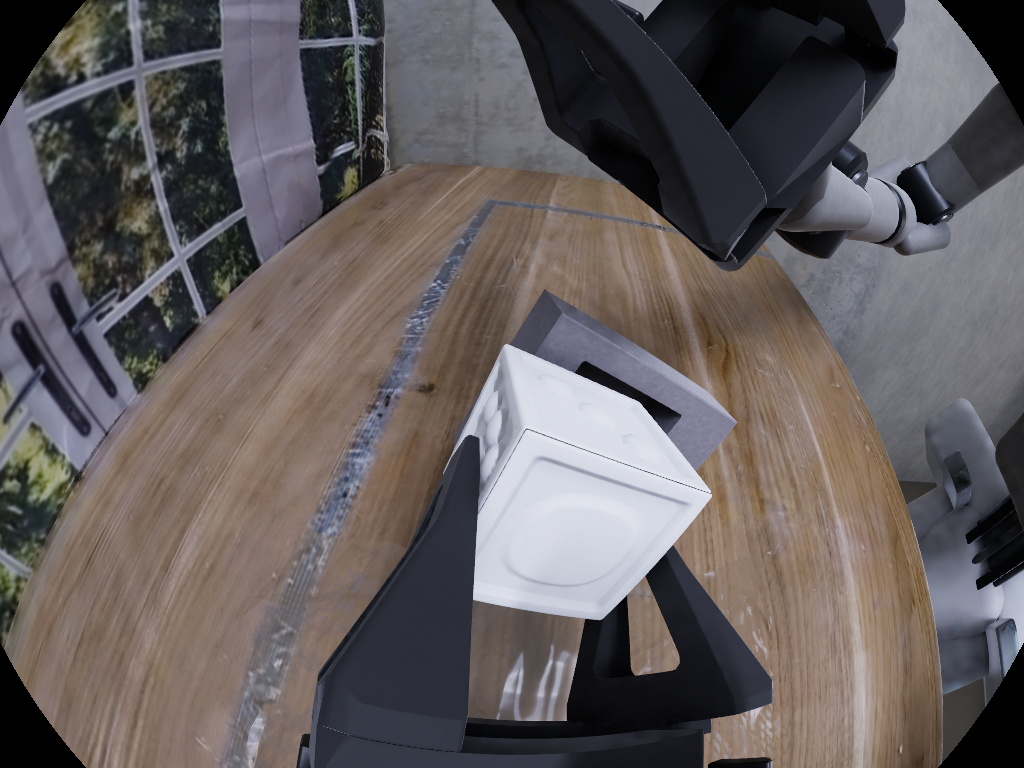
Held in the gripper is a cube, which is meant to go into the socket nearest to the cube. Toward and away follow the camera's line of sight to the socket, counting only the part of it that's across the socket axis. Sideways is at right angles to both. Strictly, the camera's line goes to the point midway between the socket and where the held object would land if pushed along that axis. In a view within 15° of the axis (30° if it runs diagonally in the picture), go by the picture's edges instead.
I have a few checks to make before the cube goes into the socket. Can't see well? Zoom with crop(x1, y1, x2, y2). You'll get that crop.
crop(230, 130, 810, 710)
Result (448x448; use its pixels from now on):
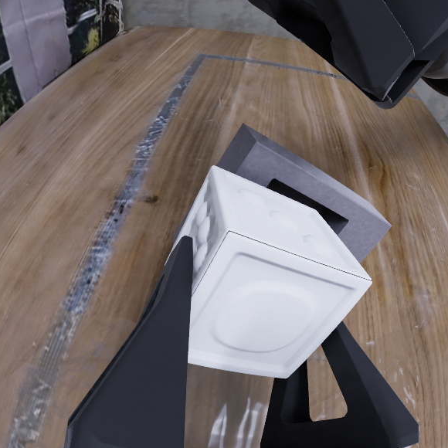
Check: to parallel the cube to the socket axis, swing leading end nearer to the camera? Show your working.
Leading end at [240, 238]
50 mm back along its center line: [263, 318]
If it were straight, that would be at [267, 327]
The difference has a component of 8.7 px nearer to the camera
At about 1.74 px/mm, that's 8.7 / 1.74 = 5.0 mm
Its rear end leans asin(5.0 / 50) = 6° that way, so its leading end points further from the camera
So: yes
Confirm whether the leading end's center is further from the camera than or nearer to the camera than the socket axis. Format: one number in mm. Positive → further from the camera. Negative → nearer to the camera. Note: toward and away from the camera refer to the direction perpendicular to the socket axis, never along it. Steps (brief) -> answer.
Leading end at [240, 238], socket at [283, 242]
Gap along the axis ≈ 9.2 mm
Pushed straight in, it lands at [236, 227]
Its miss has a component of 32.0 px nearer to the camera
Scale that way ≈ 1.56 px/mm
Offset = 32.0 / 1.56 = 20.5 mm
So: -20.5
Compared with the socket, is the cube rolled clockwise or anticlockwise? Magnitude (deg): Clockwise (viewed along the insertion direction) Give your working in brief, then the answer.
Across its leading end, its midline runs from [185, 218] to [287, 255]
Matched to the socket, that would run from [187, 214] to [285, 258]
So it's rolled about 5° anticlockwise
So: 5° anticlockwise
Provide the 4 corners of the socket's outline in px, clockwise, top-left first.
[273, 177], [349, 220], [290, 289], [212, 262]
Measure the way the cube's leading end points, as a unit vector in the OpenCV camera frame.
[-0.09, -0.40, 0.91]
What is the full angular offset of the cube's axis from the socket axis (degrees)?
6
